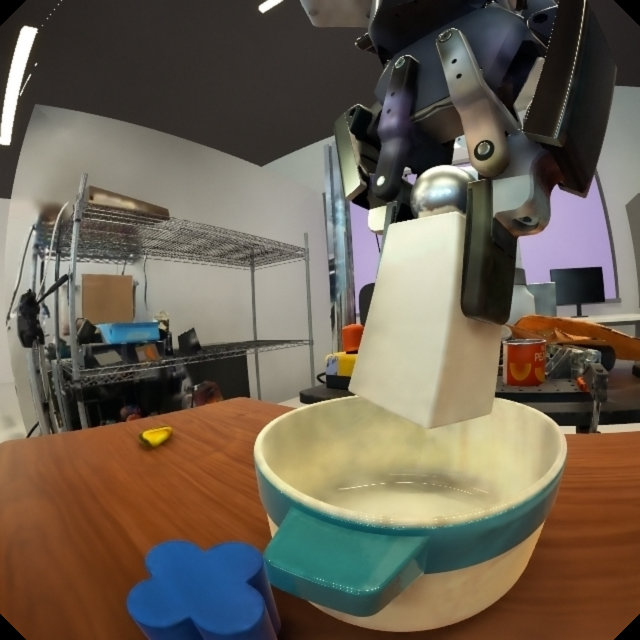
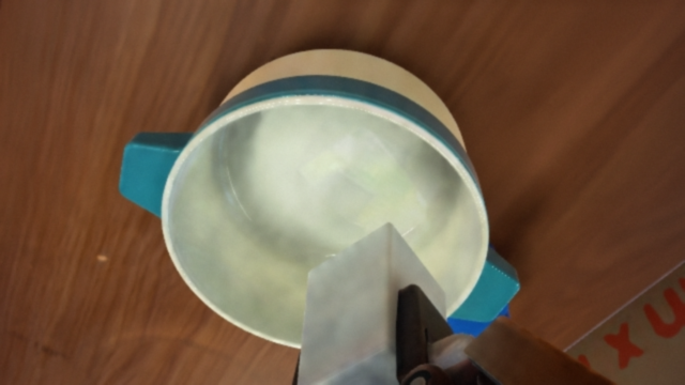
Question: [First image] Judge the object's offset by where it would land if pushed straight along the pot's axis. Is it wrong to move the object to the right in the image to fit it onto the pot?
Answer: Yes
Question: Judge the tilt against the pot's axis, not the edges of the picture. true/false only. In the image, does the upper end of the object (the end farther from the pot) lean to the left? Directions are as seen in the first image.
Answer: false
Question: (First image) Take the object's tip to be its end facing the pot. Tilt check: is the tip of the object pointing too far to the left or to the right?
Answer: left
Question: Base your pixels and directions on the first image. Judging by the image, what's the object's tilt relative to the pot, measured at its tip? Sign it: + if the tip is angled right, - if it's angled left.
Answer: -11.3°
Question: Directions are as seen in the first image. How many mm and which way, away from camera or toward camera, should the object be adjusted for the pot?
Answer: 22 mm away from the camera.
